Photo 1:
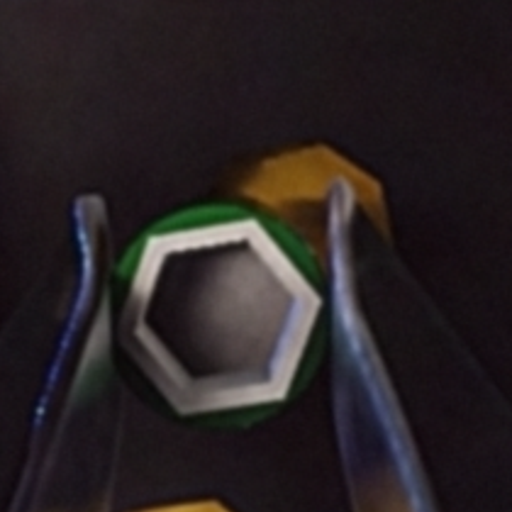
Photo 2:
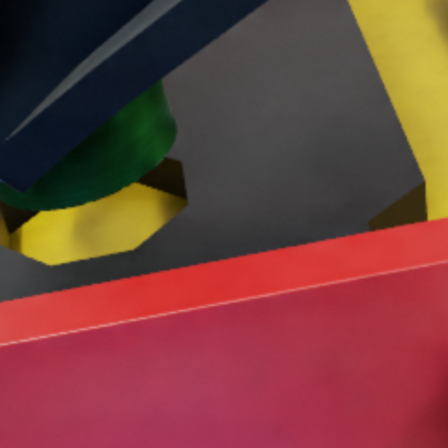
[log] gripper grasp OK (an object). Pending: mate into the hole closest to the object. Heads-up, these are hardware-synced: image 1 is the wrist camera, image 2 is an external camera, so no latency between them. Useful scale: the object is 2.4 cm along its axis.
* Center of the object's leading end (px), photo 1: [223, 289]
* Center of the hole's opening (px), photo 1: [291, 242]
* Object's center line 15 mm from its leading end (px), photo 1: [220, 306]
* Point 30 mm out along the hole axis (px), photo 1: [291, 300]
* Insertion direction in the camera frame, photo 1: [0.19, -0.12, 0.97]
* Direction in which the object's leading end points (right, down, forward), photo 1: [0.16, -0.01, 0.99]
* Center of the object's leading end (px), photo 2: [85, 156]
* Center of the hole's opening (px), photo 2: [89, 201]
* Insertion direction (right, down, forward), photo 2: [0.19, 0.75, 0.63]
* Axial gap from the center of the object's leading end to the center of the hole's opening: 11.3 mm
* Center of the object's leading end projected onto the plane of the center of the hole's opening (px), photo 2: [105, 236]
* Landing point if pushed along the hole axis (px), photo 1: [228, 268]
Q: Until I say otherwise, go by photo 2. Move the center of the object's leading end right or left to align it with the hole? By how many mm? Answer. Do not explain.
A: 0.8 mm left
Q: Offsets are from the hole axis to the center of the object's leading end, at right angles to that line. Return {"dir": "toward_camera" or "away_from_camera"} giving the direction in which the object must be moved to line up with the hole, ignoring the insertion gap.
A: {"dir": "away_from_camera"}
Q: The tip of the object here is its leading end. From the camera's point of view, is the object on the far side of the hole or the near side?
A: The near side
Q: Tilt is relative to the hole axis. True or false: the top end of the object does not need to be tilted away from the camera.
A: True
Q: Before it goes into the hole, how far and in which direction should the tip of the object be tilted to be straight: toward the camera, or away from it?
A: 3° away from the camera
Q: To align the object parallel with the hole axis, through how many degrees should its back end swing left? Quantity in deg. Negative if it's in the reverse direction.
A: -6
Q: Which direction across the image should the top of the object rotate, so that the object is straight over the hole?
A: Right
